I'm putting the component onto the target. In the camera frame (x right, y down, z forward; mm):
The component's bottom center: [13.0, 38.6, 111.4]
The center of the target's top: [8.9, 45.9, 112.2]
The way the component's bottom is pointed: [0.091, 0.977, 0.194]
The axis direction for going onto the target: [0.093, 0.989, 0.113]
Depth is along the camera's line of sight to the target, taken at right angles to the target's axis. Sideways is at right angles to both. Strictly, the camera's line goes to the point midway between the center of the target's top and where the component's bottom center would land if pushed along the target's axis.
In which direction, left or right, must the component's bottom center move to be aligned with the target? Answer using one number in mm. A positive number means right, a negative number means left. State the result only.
-4.8

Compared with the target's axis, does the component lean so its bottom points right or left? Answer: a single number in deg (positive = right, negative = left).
0

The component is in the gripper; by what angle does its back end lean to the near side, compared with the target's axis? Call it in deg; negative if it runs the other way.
5

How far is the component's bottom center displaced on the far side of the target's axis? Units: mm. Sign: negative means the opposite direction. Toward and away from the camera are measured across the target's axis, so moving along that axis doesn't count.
0.3
